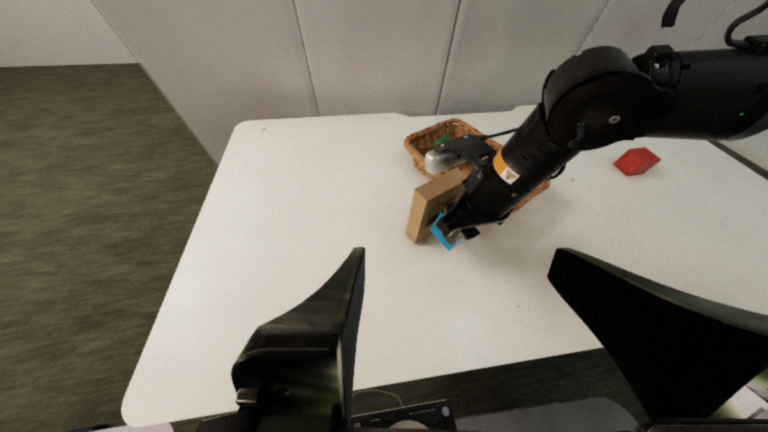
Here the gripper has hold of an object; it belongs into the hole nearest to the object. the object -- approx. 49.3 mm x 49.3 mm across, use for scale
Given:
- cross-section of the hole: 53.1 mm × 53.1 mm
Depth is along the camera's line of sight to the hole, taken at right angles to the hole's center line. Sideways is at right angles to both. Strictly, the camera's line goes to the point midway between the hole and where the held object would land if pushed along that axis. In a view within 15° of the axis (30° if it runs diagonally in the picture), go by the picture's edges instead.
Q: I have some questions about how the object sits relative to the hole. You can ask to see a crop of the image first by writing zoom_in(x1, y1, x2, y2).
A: zoom_in(380, 160, 480, 260)
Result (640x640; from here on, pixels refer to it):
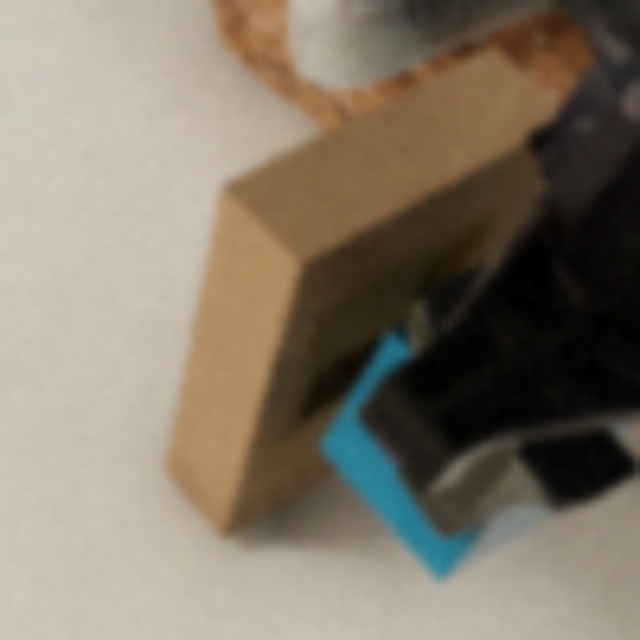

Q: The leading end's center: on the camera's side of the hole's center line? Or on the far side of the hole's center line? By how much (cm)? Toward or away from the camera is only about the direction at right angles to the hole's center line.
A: Hard to tell from this view: somewhere between 1.1 cm to the camera's side and 1.1 cm to the far side. A closer look or another angle would help.

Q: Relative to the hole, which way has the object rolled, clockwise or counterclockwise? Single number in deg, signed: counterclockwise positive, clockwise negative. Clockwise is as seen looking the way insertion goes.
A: -12.9

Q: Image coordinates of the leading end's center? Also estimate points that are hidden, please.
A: [412, 362]

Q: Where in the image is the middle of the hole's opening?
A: [384, 332]

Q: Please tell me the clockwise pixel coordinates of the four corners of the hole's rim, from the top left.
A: [331, 316], [479, 231], [430, 346], [295, 427]

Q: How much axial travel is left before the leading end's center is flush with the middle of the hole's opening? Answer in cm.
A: 1.4 cm

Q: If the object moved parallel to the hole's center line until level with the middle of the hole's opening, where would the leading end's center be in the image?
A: [379, 329]

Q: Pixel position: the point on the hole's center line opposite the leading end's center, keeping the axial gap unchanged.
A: [417, 365]
